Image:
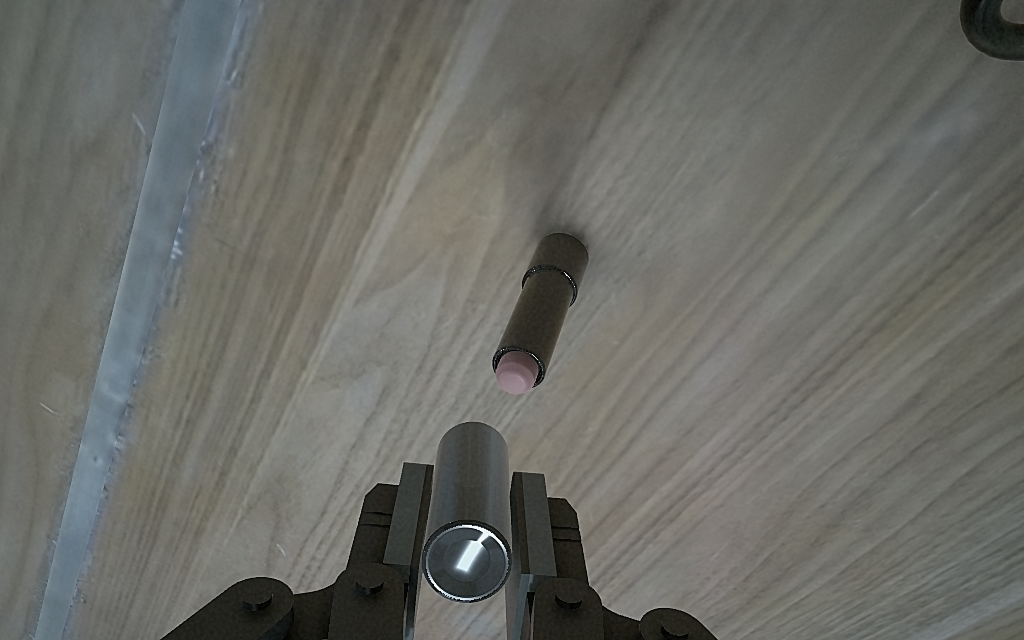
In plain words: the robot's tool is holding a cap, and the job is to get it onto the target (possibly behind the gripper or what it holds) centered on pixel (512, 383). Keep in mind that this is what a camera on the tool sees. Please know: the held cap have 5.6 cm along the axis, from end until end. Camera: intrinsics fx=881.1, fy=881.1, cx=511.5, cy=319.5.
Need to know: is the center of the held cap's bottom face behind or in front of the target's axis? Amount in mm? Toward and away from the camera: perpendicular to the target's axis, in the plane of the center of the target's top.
behind, 3 mm
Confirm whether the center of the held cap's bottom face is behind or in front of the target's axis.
behind
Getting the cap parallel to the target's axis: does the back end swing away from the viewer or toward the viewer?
away
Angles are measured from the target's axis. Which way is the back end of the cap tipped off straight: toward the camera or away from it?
The back end is tipped toward the camera.
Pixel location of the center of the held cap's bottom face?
(472, 455)
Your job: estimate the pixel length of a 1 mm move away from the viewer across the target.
2.6
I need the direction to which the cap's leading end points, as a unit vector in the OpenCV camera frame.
[-0.02, -0.23, 0.97]
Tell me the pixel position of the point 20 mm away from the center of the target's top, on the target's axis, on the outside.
(493, 432)
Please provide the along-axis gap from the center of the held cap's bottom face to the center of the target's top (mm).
28 mm
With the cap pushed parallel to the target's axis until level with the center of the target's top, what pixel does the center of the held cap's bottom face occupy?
(500, 386)
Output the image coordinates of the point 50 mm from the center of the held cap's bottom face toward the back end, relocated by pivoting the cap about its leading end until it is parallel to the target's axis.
(407, 618)
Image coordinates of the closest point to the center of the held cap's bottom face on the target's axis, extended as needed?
(485, 453)
